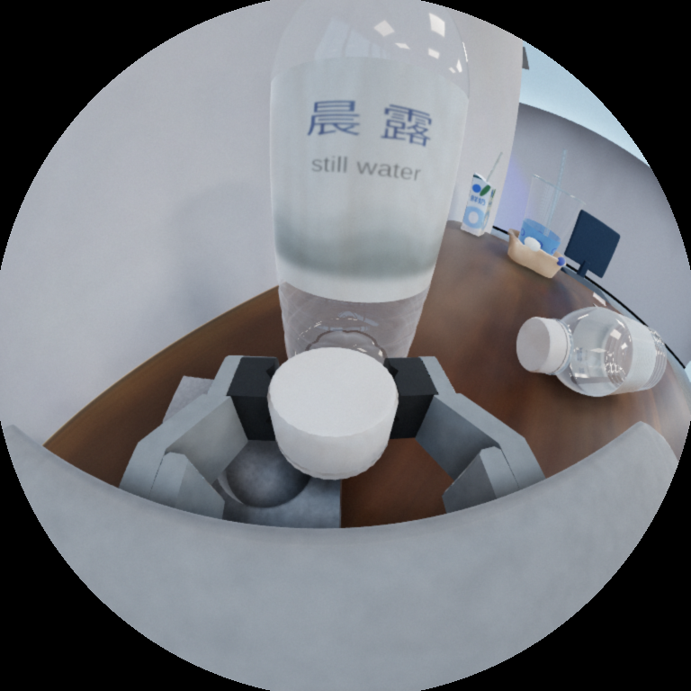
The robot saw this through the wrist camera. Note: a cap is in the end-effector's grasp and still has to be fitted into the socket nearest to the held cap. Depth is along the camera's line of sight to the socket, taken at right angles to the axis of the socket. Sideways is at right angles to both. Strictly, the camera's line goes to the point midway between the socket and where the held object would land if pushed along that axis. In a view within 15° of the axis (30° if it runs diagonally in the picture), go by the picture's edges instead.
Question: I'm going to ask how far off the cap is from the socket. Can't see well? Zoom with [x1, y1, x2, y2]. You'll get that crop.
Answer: [150, 200, 530, 580]
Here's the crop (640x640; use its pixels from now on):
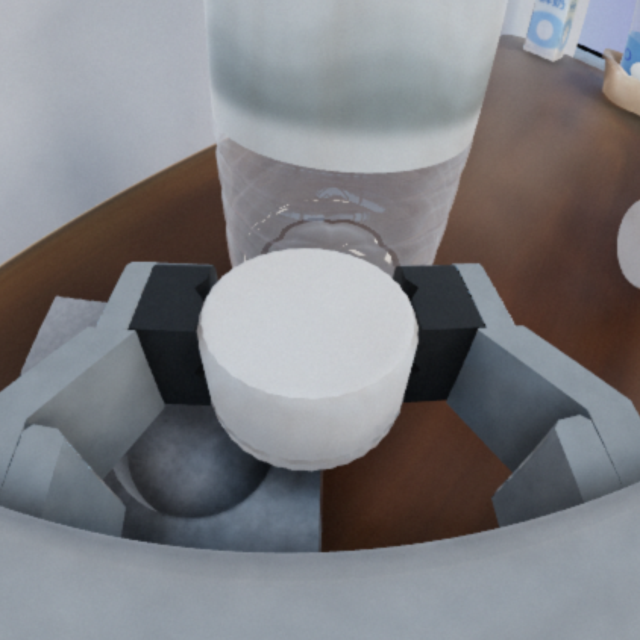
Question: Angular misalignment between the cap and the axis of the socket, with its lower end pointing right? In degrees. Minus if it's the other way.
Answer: -3
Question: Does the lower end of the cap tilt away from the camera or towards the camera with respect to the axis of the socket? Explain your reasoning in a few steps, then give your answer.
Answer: If it were straight, the cap would be seen about 26° from end-on
It's seen about 35° from end-on
Its top leans 35 - 26 = 9° away from the camera, so its lower end points towards the camera
Final answer: Towards
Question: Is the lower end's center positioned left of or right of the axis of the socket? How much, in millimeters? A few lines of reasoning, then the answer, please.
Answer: Lower end at [306, 387], socket at [188, 432]
Gap along the axis ≈ 9.3 mm
Pushed straight in, it lands at [305, 408]
Its miss has a component of 120.0 px right
Scale that way ≈ 5.44 px/mm
Offset = 120.0 / 5.44 = 22.1 mm
Final answer: Right, 22.1 mm
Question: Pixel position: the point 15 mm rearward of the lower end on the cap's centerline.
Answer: [307, 325]
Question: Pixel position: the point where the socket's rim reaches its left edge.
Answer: [107, 449]
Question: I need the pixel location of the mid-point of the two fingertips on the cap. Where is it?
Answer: [305, 289]
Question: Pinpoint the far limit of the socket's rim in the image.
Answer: [173, 359]
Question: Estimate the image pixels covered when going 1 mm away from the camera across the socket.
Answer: 5.0
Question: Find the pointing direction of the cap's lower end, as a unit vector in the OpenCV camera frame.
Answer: [-0.05, 0.82, 0.57]
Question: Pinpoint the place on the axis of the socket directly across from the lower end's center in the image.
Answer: [175, 413]
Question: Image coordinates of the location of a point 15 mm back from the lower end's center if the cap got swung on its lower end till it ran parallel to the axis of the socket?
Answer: [308, 339]
